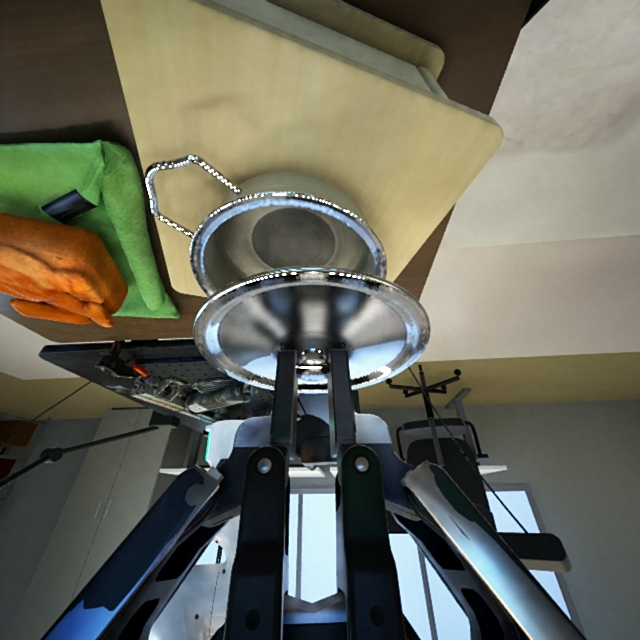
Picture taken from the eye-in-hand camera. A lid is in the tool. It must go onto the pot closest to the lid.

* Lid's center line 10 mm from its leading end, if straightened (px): (312, 368)
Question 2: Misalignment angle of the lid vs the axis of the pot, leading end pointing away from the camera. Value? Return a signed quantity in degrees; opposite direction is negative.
2
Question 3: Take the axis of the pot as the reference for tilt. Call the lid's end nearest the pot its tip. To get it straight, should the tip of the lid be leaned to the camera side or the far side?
Lean it 2° to the camera side.
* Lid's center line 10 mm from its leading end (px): (313, 367)
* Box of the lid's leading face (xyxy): [193, 263, 428, 389]
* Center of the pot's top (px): (290, 282)
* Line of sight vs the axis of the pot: 49 deg
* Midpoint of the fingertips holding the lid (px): (312, 362)
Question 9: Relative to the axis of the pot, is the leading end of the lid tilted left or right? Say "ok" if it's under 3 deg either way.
ok
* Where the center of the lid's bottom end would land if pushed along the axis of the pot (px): (314, 281)
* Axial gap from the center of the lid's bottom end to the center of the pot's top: 38 mm
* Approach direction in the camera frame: [0.00, -0.83, 0.56]
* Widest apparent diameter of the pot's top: 200 px
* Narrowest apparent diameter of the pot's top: 137 px
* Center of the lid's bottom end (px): (313, 347)
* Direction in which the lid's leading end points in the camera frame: [-0.02, -0.81, 0.59]
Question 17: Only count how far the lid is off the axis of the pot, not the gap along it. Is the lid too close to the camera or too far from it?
Too close
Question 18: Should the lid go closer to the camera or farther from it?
Farther
